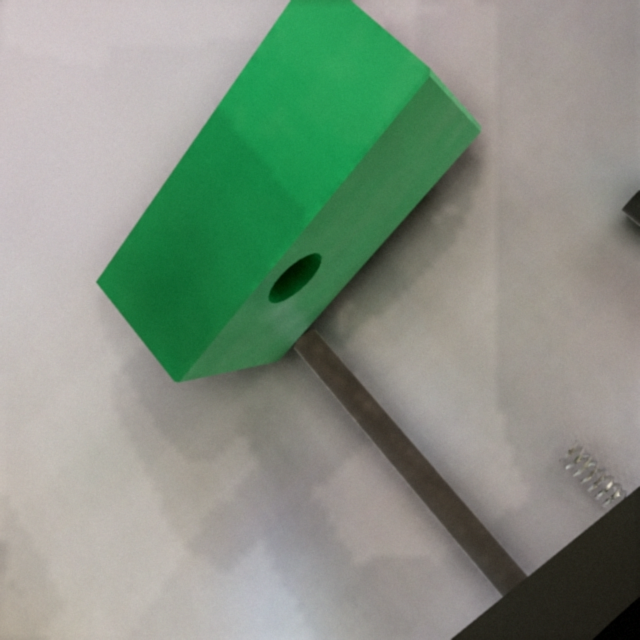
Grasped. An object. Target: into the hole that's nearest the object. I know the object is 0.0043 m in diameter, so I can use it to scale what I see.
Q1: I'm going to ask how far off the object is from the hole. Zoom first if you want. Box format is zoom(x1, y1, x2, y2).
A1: zoom(110, 200, 460, 550)
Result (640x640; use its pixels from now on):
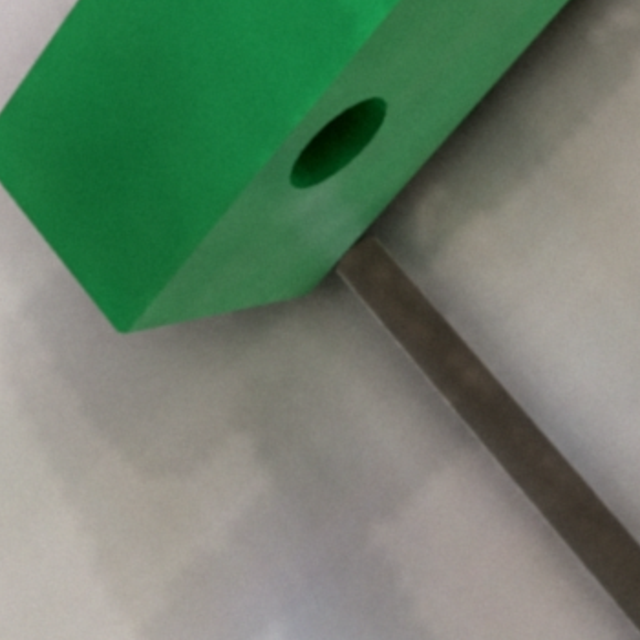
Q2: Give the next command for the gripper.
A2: Swing the object's rear end 4° away from the viewer, pivoting on its leading end. Move the object 5.1 mm to the right and 6.7 mm toward the viewer. Then push it straight in.
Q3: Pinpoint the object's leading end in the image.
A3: (357, 254)
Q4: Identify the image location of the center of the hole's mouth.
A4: (339, 144)
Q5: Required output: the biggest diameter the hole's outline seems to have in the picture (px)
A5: 126 px
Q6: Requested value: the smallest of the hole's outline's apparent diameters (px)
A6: 44 px
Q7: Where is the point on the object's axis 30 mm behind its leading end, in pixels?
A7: (597, 537)
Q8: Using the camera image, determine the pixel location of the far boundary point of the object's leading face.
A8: (363, 260)
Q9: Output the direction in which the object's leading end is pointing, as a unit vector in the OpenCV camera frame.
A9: [-0.62, -0.71, 0.34]
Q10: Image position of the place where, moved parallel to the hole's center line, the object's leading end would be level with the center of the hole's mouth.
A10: (312, 204)
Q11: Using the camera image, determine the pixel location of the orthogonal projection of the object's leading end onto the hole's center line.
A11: (387, 196)
